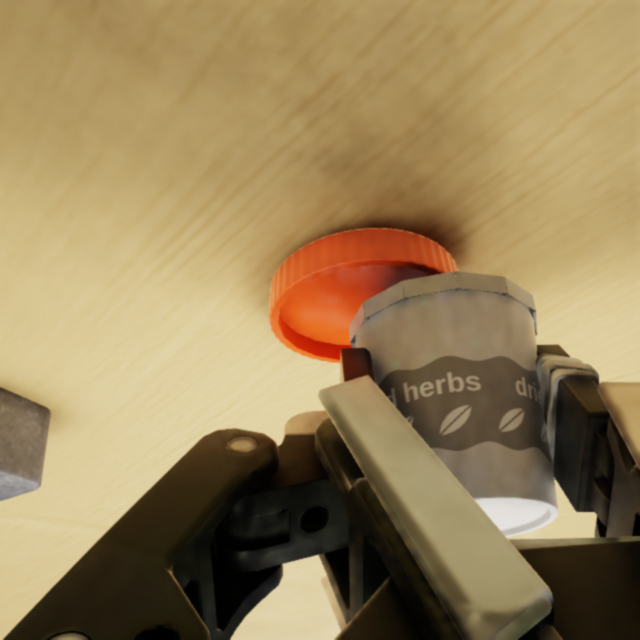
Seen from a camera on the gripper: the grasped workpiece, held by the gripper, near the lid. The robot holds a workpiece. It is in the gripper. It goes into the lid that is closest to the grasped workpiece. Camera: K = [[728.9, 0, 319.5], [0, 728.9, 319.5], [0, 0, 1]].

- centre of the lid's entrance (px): (367, 317)

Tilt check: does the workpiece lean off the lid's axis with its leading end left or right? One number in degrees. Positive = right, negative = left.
1
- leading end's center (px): (441, 322)
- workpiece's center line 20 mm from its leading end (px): (452, 397)
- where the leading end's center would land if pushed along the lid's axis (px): (436, 294)

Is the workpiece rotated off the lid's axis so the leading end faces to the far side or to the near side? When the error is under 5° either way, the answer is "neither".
neither
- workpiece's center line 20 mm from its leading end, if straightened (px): (454, 396)

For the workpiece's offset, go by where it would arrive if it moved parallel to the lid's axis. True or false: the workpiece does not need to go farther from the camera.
False
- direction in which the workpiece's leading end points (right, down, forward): [-0.04, -0.86, 0.50]

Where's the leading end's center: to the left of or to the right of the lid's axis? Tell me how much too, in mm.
18.2 mm right
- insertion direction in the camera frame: [-0.06, -0.85, 0.52]
